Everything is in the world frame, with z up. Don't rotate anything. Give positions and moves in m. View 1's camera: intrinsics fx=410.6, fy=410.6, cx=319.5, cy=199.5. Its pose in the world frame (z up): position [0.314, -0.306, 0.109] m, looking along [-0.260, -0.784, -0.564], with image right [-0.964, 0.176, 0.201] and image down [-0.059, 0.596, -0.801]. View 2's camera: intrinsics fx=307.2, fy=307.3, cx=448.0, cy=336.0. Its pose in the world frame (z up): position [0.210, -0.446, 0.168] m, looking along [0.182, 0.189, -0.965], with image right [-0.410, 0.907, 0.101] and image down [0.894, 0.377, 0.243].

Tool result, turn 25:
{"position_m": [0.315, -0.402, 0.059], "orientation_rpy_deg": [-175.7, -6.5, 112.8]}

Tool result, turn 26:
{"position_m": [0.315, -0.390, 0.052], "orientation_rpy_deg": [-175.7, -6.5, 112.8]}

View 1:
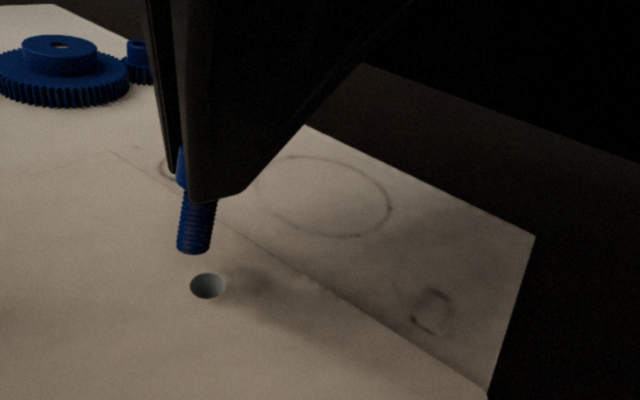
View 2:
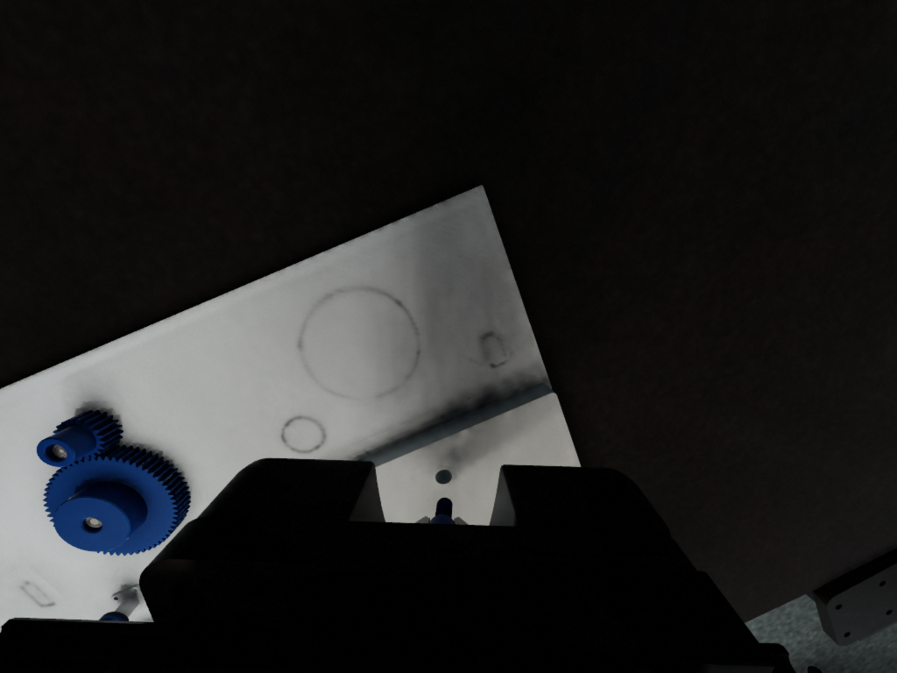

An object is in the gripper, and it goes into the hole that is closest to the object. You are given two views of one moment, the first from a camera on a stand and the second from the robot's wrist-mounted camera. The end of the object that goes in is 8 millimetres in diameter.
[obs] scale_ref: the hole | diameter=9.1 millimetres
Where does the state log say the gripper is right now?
[0.315, -0.390, 0.052]

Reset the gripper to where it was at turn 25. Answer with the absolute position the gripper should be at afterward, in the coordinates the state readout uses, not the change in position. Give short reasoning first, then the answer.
Now at [0.315, -0.390, 0.052]
Move by [0.000, -0.012, 0.007]
x: 0.315 + 0.000 = 0.315
y: -0.390 - 0.012 = -0.402
z: 0.052 + 0.007 = 0.059
Answer: [0.315, -0.402, 0.059]

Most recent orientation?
[-175.7, -6.5, 112.8]
